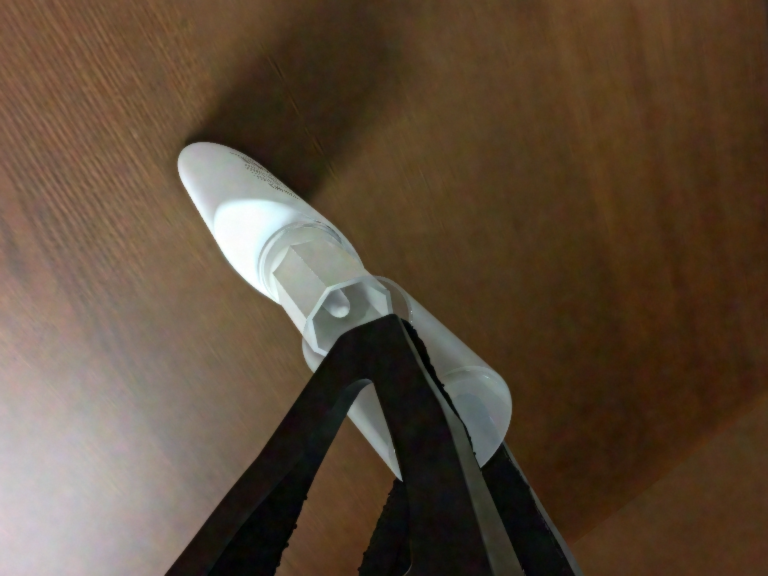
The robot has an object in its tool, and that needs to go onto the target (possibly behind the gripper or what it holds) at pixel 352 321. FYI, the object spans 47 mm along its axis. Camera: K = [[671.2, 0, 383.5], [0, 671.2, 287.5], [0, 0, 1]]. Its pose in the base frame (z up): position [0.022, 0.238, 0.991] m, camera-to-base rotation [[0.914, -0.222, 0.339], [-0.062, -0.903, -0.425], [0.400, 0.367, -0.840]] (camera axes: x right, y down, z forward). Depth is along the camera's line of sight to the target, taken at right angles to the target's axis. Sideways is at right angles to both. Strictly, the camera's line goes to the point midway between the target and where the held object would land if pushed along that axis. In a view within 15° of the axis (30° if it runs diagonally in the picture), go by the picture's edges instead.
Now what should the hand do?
Tilt the object's back end 4° nearer to the camera, pivoting on its leading end. Then push it straight on.
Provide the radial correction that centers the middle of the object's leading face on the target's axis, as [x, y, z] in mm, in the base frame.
[1.1, -1.1, 0.0]
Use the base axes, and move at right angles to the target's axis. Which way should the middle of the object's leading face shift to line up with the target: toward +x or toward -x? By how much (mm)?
1.1 mm +x
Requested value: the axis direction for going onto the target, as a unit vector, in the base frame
[0.00, 0.00, -1.00]
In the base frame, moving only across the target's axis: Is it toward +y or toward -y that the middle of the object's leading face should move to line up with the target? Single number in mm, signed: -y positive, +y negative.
1.1
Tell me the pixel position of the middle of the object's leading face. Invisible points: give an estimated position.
[359, 331]
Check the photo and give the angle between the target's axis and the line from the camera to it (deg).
33
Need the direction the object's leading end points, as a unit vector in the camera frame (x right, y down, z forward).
[-0.46, -0.40, 0.80]
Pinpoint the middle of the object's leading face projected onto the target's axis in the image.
[363, 333]
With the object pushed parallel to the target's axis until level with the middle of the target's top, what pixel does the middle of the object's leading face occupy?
[348, 318]
